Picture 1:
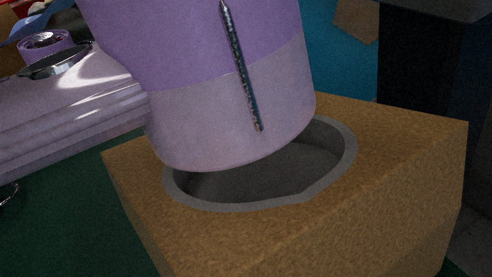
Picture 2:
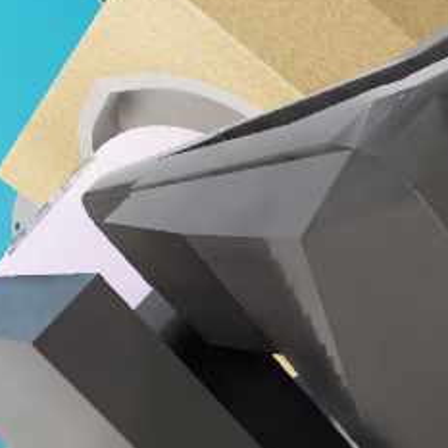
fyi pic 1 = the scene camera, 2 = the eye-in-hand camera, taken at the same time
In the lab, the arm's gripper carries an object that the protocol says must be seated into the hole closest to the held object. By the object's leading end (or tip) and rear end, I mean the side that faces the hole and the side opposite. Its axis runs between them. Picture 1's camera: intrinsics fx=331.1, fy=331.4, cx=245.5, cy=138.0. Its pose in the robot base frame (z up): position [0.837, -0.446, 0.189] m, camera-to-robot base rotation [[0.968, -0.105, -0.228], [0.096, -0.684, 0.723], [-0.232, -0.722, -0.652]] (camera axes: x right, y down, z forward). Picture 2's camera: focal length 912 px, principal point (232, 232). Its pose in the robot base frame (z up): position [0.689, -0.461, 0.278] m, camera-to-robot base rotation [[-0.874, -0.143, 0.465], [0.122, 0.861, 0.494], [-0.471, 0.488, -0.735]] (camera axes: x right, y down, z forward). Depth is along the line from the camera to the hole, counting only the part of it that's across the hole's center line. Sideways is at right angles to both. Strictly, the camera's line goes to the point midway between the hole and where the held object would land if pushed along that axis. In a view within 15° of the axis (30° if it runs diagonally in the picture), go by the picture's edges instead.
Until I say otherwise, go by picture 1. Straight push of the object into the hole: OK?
Not yet. Swing the object's rear end 5° to the right and 7° away from the viewer, pivoting on its leading end. Move the object 6 mm to the right. Then push it straight in.
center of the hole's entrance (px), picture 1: (256, 150)
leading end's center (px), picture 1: (233, 120)
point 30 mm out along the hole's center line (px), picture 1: (241, 78)
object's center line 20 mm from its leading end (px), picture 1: (217, 72)
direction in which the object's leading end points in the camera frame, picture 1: [0.27, 0.81, 0.52]
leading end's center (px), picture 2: (198, 227)
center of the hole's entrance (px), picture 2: (204, 189)
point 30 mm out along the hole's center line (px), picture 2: (152, 272)
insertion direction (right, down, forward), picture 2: [0.42, -0.72, 0.56]
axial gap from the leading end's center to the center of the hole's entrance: 15 mm
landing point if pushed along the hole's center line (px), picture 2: (222, 188)
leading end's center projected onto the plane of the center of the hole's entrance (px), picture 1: (241, 153)

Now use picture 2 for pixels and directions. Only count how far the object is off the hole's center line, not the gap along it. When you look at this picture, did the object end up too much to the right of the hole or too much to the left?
right

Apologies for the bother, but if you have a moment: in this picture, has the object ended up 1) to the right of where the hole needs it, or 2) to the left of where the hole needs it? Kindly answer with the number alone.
1
